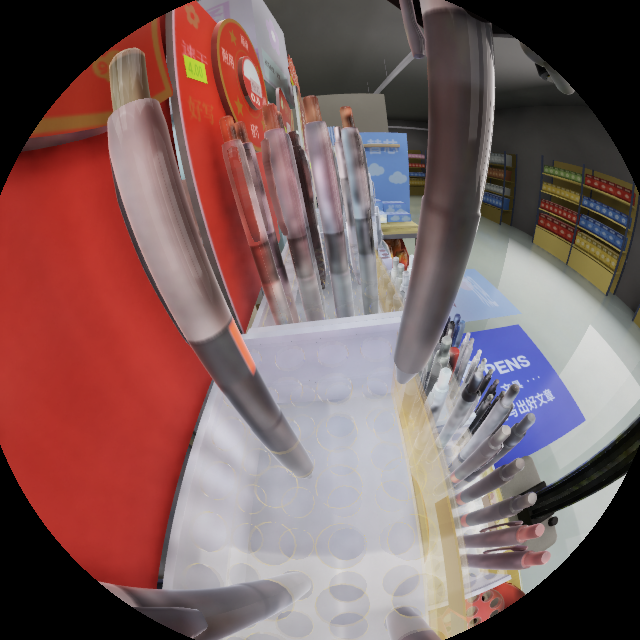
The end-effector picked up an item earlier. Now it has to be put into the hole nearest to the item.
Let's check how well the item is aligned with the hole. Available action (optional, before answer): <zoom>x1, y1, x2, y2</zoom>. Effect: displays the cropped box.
<zoom>330, 300, 460, 430</zoom>
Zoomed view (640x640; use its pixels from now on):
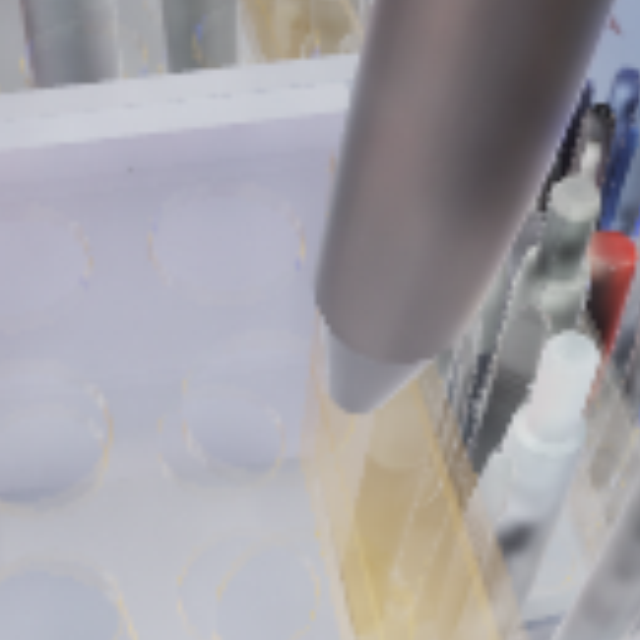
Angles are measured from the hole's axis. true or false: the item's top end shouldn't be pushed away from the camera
false
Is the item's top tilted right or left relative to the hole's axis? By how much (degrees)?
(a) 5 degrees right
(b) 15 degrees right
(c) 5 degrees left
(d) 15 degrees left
a
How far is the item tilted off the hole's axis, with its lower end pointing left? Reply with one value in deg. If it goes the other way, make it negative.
+5
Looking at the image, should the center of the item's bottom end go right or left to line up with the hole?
Left
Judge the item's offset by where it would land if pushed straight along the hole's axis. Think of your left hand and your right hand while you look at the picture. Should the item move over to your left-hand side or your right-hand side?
It should move over to the left-hand side.
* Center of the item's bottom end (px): (353, 396)
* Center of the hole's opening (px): (268, 399)
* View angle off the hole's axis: 38 degrees
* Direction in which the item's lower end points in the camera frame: [0.09, 0.68, 0.73]
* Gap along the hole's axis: 2 mm
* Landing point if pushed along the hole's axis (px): (349, 417)
